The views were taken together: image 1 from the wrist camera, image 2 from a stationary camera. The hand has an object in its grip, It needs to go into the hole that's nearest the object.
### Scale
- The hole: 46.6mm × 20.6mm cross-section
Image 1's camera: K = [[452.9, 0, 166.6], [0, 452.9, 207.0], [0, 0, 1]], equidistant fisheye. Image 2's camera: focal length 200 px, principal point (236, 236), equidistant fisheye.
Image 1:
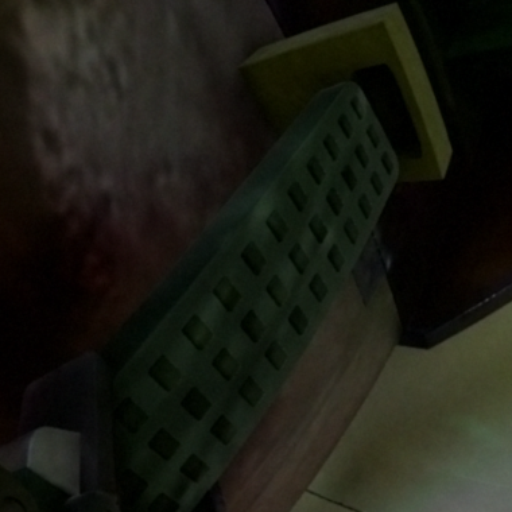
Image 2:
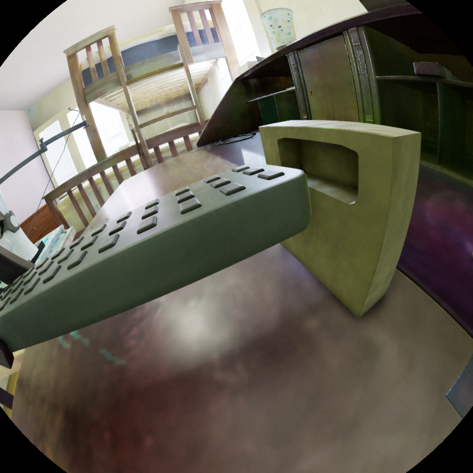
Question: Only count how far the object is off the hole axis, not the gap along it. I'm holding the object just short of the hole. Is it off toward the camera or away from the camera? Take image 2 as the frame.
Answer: It's off away from the camera.

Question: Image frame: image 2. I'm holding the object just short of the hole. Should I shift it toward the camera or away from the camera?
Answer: I should shift it toward the camera.

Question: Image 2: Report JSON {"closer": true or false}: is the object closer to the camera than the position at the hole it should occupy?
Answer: {"closer": false}

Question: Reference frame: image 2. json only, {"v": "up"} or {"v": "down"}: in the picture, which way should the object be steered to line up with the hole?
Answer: {"v": "up"}

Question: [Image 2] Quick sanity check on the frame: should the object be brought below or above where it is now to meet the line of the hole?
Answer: Above

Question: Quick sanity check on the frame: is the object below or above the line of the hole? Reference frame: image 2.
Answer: Below

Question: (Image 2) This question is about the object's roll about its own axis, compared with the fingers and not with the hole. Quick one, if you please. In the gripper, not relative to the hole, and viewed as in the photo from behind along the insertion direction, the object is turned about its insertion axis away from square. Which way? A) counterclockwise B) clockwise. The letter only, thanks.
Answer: A

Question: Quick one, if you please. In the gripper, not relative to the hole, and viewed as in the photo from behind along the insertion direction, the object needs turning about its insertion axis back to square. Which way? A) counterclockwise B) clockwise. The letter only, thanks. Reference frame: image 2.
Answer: B

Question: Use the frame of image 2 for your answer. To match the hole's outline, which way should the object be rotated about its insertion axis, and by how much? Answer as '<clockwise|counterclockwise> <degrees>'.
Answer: clockwise 6
